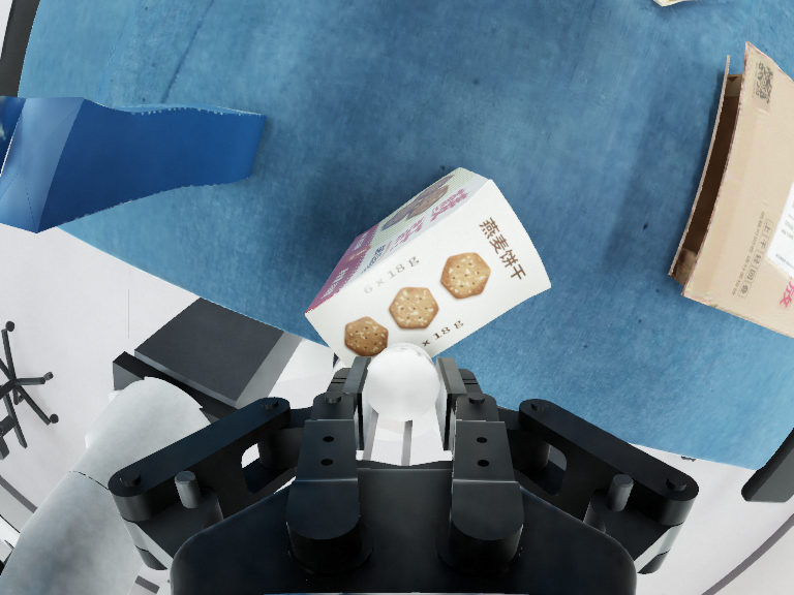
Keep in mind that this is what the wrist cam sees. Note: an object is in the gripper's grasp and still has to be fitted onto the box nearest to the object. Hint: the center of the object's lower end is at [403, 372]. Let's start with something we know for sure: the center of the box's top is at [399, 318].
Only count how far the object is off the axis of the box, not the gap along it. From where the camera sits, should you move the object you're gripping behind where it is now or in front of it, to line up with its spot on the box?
In front
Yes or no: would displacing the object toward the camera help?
Yes
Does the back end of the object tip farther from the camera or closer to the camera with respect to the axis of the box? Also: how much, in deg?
19° closer
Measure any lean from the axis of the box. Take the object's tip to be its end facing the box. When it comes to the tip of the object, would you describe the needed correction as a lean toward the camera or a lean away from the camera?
Toward
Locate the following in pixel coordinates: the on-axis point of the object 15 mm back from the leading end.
[402, 381]
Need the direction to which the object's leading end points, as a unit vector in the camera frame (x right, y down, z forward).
[0.06, -0.05, 1.00]
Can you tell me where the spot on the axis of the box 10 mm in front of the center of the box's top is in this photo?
[398, 329]
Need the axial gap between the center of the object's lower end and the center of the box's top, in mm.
8
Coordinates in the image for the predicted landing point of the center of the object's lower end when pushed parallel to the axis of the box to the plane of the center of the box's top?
[405, 361]
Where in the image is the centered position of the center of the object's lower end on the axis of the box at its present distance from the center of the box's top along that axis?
[398, 327]
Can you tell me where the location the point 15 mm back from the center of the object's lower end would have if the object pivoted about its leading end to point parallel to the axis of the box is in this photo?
[401, 393]
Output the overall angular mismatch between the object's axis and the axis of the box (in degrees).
19
